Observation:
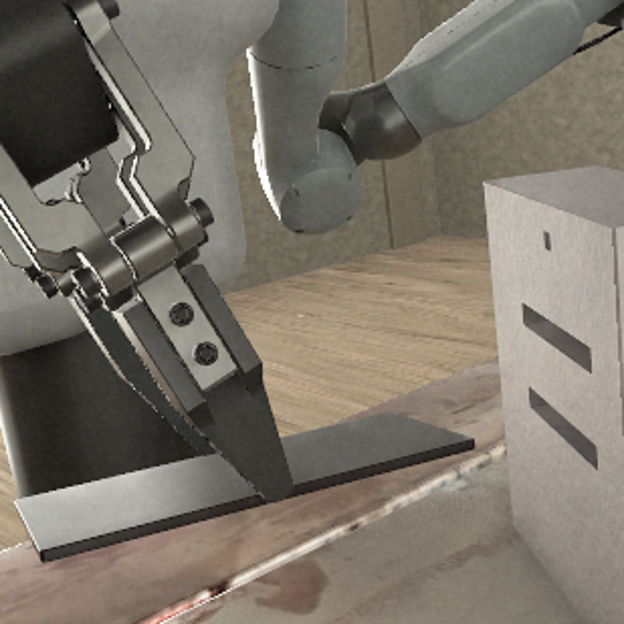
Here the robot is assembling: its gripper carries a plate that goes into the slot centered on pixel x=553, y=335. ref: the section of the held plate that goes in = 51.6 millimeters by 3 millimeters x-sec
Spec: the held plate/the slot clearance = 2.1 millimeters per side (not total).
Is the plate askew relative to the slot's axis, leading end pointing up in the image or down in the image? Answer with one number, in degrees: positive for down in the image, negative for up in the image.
-3
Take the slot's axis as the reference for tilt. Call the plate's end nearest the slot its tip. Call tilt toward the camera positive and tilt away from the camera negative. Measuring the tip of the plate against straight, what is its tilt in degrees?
-15°
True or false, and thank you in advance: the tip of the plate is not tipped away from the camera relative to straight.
False
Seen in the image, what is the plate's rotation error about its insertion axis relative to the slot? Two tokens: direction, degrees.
anticlockwise 7
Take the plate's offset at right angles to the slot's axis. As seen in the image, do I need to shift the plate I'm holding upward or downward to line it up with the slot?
upward
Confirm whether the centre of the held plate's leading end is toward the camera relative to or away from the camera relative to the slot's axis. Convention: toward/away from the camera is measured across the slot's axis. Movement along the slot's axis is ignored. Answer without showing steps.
Away
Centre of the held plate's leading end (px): (430, 428)
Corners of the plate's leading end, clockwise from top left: (391, 411), (476, 438), (477, 449), (392, 420)
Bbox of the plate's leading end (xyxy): [391, 411, 477, 449]
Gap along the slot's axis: 36.8 mm
